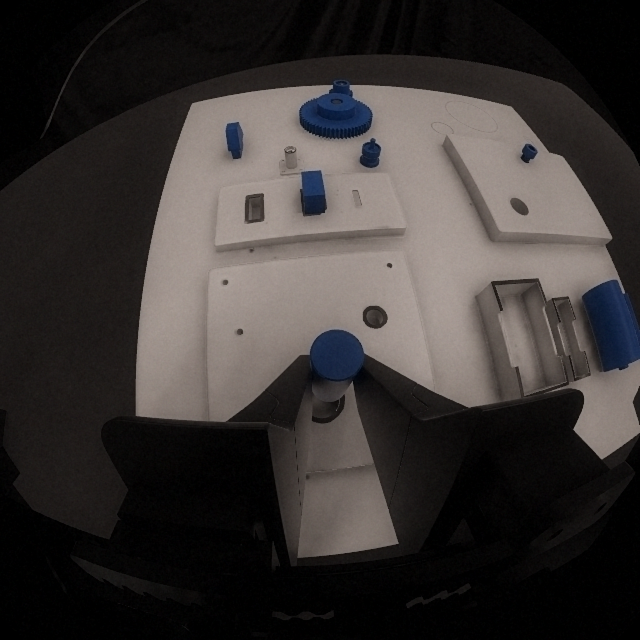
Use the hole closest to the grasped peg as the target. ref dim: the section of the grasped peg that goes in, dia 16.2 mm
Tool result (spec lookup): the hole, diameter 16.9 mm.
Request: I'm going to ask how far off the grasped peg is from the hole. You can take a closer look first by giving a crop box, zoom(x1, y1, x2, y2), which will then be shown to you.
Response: zoom(290, 330, 400, 440)
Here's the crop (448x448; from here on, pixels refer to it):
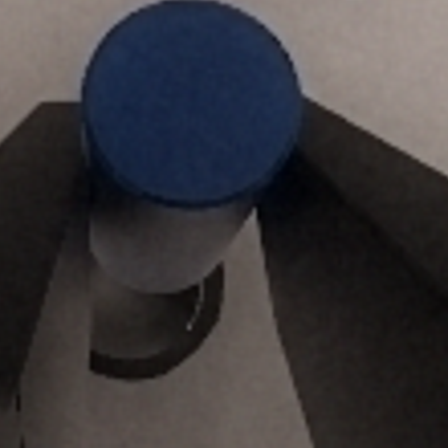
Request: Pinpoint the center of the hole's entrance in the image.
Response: (128, 284)
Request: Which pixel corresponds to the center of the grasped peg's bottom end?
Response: (158, 222)
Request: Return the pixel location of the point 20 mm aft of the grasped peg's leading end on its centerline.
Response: (168, 184)
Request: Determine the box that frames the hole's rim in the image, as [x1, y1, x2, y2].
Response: [53, 211, 203, 358]
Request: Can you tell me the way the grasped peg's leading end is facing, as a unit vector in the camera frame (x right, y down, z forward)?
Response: [-0.02, 0.38, 0.92]
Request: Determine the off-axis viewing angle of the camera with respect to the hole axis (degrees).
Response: 4.9
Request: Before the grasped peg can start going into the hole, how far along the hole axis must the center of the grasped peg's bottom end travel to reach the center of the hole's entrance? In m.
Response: Hard to tell from nearly end-on: probably 0.0000 to 0.0120 m. A look from the side would settle it.
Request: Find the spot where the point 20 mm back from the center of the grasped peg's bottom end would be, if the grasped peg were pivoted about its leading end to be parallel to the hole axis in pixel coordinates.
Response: (165, 193)
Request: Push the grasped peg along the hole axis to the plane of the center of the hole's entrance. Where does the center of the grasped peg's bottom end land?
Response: (157, 228)
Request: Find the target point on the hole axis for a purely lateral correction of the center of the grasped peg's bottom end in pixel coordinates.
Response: (129, 280)
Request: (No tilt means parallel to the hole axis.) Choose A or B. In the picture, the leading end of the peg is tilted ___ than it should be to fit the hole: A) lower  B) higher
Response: A
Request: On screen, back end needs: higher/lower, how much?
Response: Lower, 2.5°
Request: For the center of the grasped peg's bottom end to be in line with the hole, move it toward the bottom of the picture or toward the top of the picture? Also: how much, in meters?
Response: 0.0066 m down
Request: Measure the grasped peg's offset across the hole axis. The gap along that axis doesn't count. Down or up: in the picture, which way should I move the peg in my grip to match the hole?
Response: down
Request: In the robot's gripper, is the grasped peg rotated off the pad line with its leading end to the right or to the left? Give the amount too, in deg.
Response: 1.3° right
